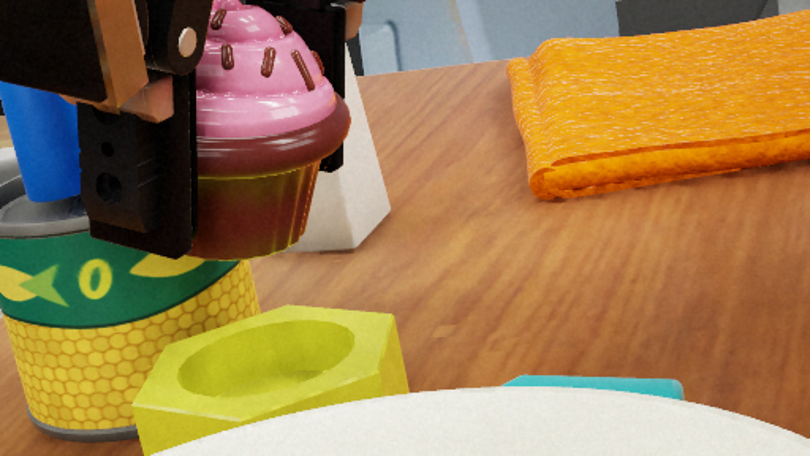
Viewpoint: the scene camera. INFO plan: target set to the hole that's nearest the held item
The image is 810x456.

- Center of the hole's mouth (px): (266, 356)
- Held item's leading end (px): (228, 231)
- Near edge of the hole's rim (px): (274, 391)
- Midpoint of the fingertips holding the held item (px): (224, 211)
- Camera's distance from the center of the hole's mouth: 35.9 cm
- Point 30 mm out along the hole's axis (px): (237, 230)
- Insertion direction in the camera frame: [0.18, 0.93, 0.31]
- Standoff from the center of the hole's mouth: 29.8 mm
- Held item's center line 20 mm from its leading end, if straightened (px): (208, 143)
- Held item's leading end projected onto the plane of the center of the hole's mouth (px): (257, 356)

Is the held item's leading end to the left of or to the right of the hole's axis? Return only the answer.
Left

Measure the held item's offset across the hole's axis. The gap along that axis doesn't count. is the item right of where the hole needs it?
no

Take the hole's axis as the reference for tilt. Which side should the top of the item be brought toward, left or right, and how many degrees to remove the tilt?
Left, 11°

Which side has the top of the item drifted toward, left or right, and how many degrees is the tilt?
Right, 11°

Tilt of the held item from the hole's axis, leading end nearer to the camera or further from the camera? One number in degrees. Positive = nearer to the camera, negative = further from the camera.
-6

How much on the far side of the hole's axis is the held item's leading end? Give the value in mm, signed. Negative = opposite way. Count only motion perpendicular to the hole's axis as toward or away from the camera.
1.3
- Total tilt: 13°
